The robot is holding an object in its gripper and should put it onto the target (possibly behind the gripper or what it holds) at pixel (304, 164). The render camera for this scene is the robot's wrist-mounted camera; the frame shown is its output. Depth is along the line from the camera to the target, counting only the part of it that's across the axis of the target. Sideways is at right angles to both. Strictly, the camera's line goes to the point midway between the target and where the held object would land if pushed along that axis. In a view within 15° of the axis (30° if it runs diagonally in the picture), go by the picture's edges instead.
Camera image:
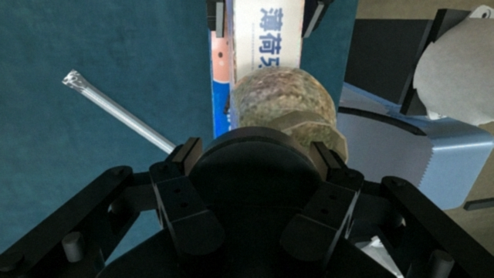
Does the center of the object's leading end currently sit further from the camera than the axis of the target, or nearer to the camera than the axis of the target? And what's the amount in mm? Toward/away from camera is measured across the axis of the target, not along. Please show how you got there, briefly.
Leading end at [254, 184], target at [304, 164]
Gap along the axis ≈ 13.7 mm
Pushed straight on, it lands at [249, 170]
Its miss has a component of 21.0 px nearer to the camera
Scale that way ≈ 1.32 px/mm
Offset = 21.0 / 1.32 = 15.9 mm
So: Nearer, 15.9 mm

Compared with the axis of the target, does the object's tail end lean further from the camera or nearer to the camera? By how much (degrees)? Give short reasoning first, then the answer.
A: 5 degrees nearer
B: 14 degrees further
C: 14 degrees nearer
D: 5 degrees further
Leading end at [254, 184]
10 mm back along its center line: [254, 194]
If it were straight, that would be at [258, 196]
The difference has a component of 3.9 px nearer to the camera
At about 1.54 px/mm, that's 3.9 / 1.54 = 2.5 mm
Its tail end leans asin(2.5 / 10) = 14° that way, so its leading end points further from the camera
So: C

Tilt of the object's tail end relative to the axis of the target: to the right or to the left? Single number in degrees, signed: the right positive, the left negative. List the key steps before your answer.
Leading end at [254, 184]
10 mm back along its center line: [254, 194]
If it were straight, that would be at [258, 196]
The difference has a component of 2.5 px to the left
At about 1.99 px/mm, that's 2.5 / 1.99 = 1.3 mm
Its tail end leans asin(1.3 / 10) = 7° that way, so its leading end points to the right
So: -7

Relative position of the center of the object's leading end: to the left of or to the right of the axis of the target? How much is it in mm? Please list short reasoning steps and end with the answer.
Leading end at [254, 184], target at [304, 164]
Gap along the axis ≈ 13.7 mm
Pushed straight on, it lands at [249, 170]
Its miss has a component of 50.9 px to the left
Scale that way ≈ 1.67 px/mm
Offset = 50.9 / 1.67 = 30.5 mm
So: Left, 30.5 mm

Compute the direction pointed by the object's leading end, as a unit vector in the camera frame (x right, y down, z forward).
[0.04, -0.30, 0.95]

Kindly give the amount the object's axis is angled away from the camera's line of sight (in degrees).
28 degrees

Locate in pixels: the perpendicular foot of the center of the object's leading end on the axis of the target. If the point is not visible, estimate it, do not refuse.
[314, 178]
